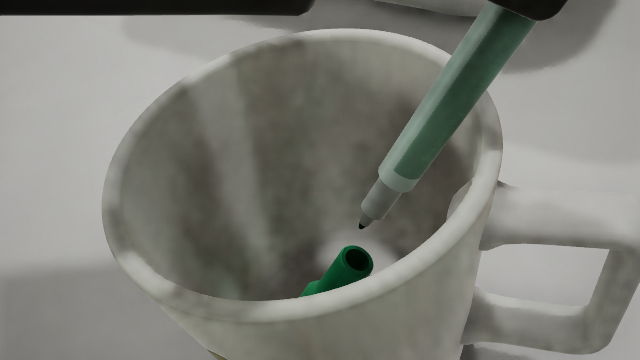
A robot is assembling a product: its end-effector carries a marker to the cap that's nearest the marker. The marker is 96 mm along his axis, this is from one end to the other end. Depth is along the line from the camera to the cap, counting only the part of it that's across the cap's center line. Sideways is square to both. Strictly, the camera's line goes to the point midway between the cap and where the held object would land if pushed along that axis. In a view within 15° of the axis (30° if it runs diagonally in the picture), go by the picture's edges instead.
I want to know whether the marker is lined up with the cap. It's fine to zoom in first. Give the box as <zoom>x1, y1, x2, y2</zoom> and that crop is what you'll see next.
<zoom>320, 150, 470, 300</zoom>
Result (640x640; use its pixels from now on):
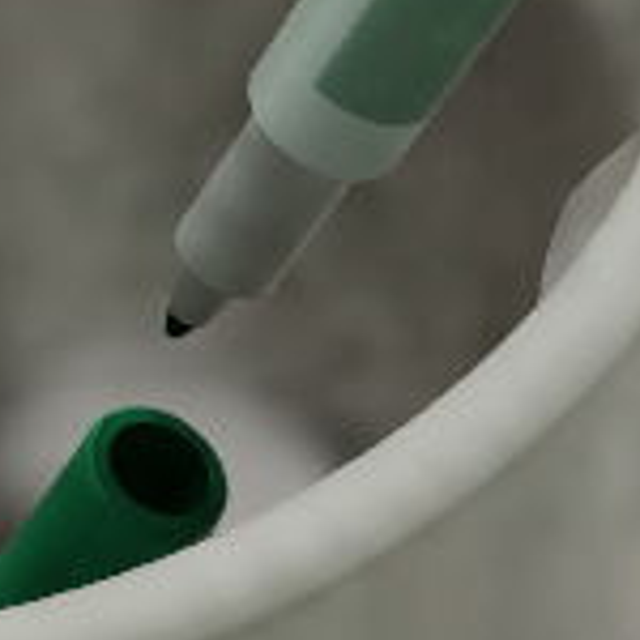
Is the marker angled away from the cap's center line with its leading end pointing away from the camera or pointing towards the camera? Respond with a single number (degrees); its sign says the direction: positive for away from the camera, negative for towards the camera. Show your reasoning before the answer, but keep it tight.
Leading end at (170, 335)
20 mm back along its center line: (313, 132)
If it were straight, that would be at (311, 136)
The difference has a component of 4.3 px away from the camera
At about 10.82 px/mm, that's 4.3 / 10.82 = 0.4 mm
Its rear end leans asin(0.4 / 20) = 1° that way, so its leading end points towards the camera
So: -1
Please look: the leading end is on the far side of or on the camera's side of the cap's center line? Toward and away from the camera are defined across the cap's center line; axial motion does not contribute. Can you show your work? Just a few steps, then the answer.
Leading end at (170, 335), cap at (159, 468)
Gap along the axis ≈ 7.4 mm
Pushed straight in, it lands at (124, 400)
Its miss has a component of 33.4 px away from the camera
Scale that way ≈ 11.2 px/mm
Offset = 33.4 / 11.2 = 3.0 mm
So: Far side
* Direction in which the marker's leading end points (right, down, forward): [-0.37, 0.65, 0.66]
